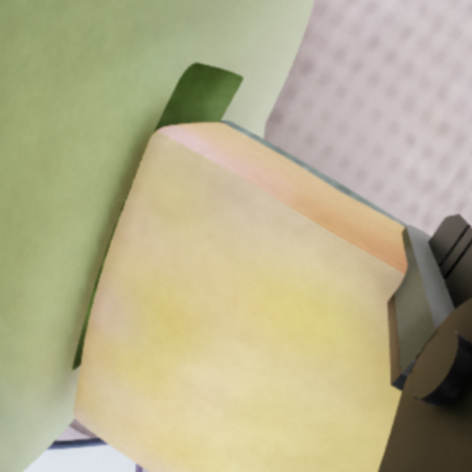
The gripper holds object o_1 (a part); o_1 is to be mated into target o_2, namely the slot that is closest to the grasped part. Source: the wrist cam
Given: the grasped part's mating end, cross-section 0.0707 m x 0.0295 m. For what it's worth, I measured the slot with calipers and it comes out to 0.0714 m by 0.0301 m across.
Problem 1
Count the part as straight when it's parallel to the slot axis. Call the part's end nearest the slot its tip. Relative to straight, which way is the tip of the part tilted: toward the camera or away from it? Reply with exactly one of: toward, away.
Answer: away

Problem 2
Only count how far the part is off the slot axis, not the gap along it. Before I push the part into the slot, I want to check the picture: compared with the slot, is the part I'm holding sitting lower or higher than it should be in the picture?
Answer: lower
